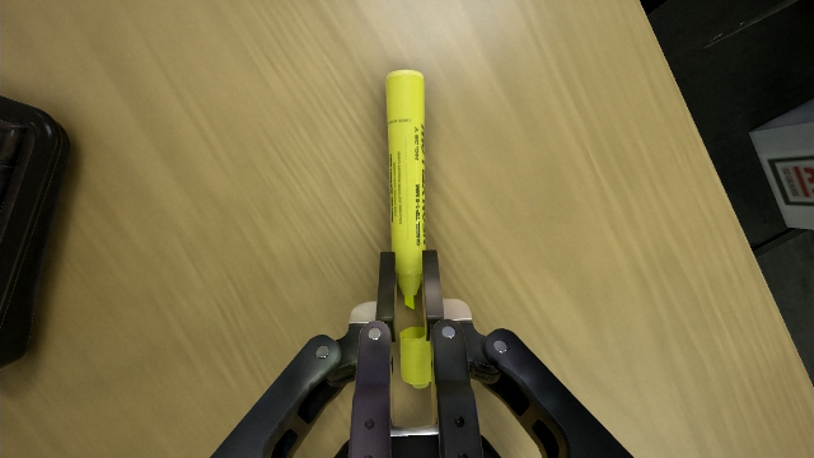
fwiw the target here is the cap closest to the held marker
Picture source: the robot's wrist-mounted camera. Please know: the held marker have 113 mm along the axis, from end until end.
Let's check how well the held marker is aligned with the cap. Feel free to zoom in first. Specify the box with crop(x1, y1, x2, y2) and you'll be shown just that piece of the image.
crop(380, 230, 510, 360)
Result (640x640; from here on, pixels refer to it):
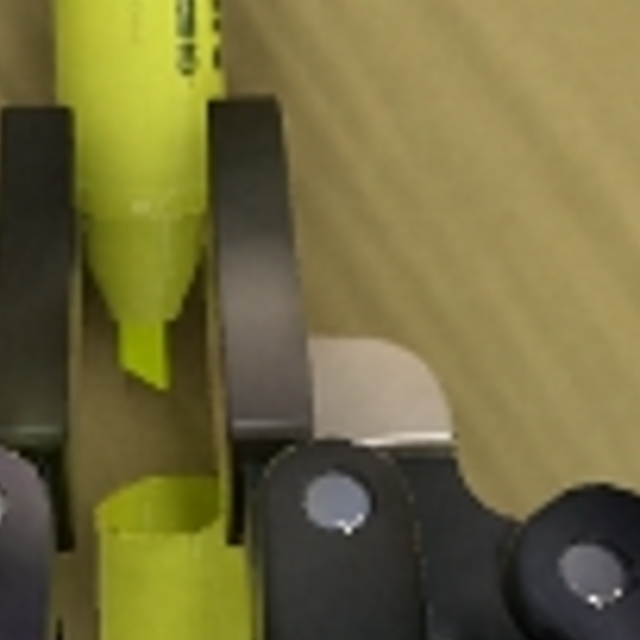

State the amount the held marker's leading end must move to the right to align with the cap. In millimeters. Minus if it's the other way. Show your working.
Leading end at (155, 386), cap at (167, 506)
Gap along the axis ≈ 12.2 mm
Pushed straight in, it lands at (169, 498)
Its miss has a component of 3.2 px to the right
Scale that way ≈ 9.65 px/mm
Offset = 3.2 / 9.65 = 0.3 mm
Final answer: -0.3

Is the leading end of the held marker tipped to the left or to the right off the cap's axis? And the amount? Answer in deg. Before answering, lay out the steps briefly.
Leading end at (155, 386)
30 mm back along its center line: (149, 100)
If it were straight, that would be at (119, 102)
The difference has a component of 30.0 px to the right
At about 9.91 px/mm, that's 30.0 / 9.91 = 3.0 mm
Its rear end leans asin(3.0 / 30) = 6° that way, so its leading end points to the left
Final answer: 6° left
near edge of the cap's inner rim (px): (170, 535)
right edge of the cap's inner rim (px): (229, 497)
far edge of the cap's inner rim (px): (163, 479)
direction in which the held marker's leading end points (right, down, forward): [0.02, 0.99, 0.12]
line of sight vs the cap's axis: 65°
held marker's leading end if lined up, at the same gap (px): (152, 392)
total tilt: 6°
